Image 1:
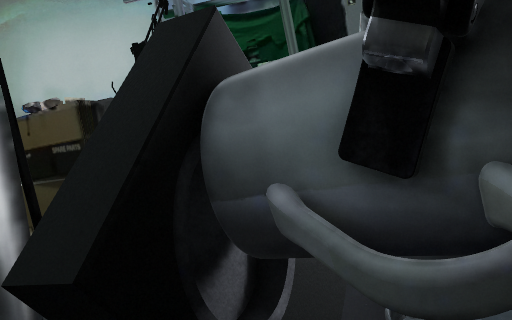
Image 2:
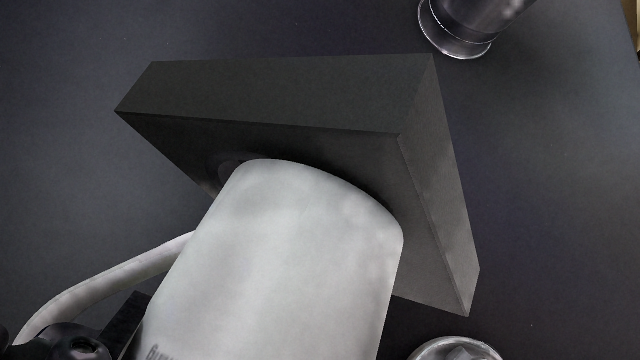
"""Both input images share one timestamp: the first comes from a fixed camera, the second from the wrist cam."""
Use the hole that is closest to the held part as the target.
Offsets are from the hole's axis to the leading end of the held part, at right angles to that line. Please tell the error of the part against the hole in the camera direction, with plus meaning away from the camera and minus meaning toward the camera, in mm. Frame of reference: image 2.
-23 mm
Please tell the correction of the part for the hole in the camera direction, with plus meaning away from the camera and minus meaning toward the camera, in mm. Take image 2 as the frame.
+23 mm
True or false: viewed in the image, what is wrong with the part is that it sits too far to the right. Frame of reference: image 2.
True
